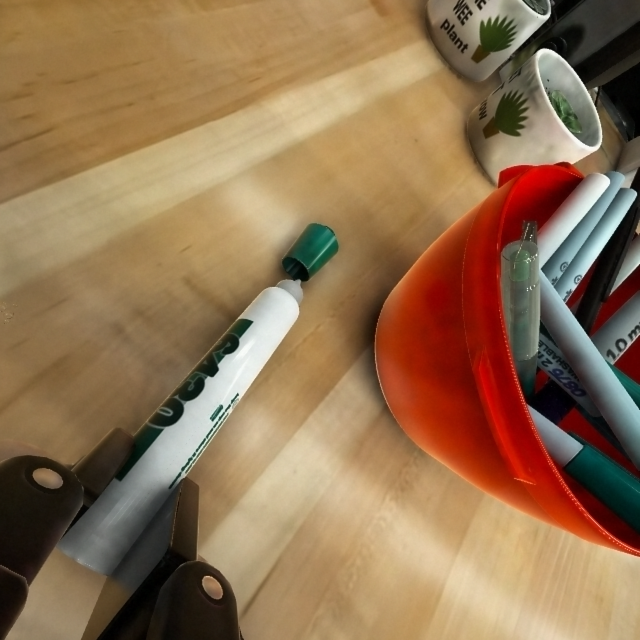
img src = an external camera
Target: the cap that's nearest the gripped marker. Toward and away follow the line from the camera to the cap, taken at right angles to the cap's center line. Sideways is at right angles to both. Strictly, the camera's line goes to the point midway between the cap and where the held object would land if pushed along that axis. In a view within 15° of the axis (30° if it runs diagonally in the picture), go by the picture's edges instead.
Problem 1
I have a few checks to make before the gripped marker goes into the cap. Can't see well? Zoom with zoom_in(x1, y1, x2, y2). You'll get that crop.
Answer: zoom_in(210, 230, 350, 370)
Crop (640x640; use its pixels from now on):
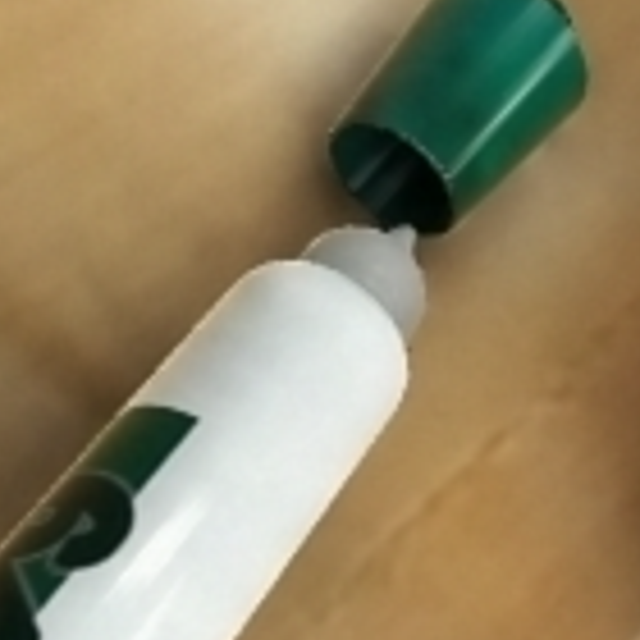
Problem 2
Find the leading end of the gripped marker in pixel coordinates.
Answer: x=408, y=230
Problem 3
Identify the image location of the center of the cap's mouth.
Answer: x=391, y=181
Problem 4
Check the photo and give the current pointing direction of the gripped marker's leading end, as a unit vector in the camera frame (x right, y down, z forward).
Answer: [0.43, -0.66, 0.62]
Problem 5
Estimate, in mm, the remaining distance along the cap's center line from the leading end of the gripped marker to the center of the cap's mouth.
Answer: 5.9 mm
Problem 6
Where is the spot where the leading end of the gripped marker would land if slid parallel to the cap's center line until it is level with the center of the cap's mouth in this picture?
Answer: x=442, y=190
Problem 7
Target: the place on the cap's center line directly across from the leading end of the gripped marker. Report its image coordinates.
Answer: x=357, y=220
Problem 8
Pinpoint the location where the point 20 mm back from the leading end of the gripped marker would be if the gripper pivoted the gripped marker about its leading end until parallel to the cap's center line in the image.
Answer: x=281, y=381
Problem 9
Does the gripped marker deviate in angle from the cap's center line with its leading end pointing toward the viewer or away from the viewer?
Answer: away
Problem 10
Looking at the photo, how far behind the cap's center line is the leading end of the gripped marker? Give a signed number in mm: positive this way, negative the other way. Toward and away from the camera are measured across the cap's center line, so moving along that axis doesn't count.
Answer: -4.7
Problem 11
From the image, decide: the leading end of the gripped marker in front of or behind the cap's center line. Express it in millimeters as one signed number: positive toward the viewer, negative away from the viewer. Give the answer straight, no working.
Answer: 4.7
